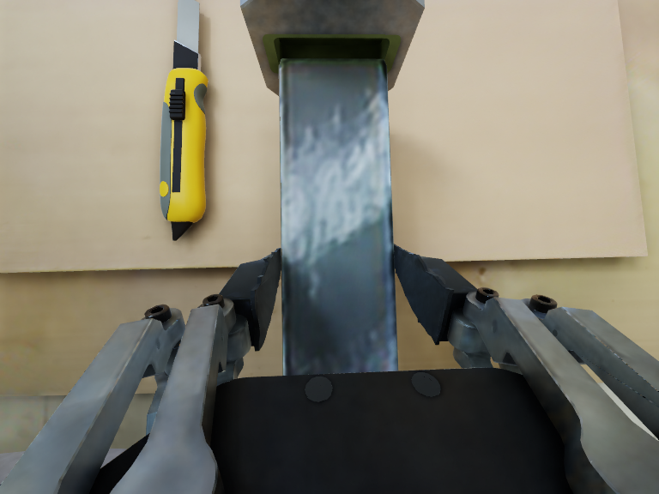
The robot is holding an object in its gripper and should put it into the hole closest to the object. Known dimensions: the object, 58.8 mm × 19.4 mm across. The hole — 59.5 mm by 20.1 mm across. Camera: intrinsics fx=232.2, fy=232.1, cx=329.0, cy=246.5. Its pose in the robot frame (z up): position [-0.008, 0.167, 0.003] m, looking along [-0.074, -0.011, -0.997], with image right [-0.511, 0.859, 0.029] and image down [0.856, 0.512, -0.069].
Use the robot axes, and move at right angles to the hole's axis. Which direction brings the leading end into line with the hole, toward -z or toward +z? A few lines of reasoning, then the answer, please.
Move to the right ≈ -0.3 mm, along [-0.52, 0.85, 0.06]
Move further from the camera ≈ -6.6 mm, along [-0.03, 0.05, -1.00]
z: -0.3 × 0.06 + -6.6 × -1.0 = 6.6 mm
=> +z

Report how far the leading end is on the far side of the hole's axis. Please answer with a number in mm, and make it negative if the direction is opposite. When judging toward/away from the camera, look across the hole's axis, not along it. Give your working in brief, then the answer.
Leading end at (332, 69), hole at (331, 55)
Gap along the axis ≈ 2.0 mm
Pushed straight in, it lands at (332, 66)
Its miss has a component of 10.3 px further from the camera
Scale that way ≈ 1.55 px/mm
Offset = 10.3 / 1.55 = 6.6 mm
=> 6.6

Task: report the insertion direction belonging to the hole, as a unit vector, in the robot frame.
[-0.85, -0.53, 0.00]

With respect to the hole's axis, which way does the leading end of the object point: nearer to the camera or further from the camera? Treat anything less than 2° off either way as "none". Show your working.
Leading end at (332, 69)
50 mm back along its center line: (334, 154)
If it were straight, that would be at (333, 153)
The difference has a component of 0.7 px further from the camera
At about 0.83 px/mm, that's 0.7 / 0.83 = 0.8 mm
Its back end leans asin(0.8 / 50) = 1° that way, so its leading end points nearer to the camera
=> none

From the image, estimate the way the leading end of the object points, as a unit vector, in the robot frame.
[-0.85, -0.53, 0.02]
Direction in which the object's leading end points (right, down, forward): [-0.02, -1.00, 0.05]
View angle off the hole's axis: 47°
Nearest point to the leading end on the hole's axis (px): (331, 59)
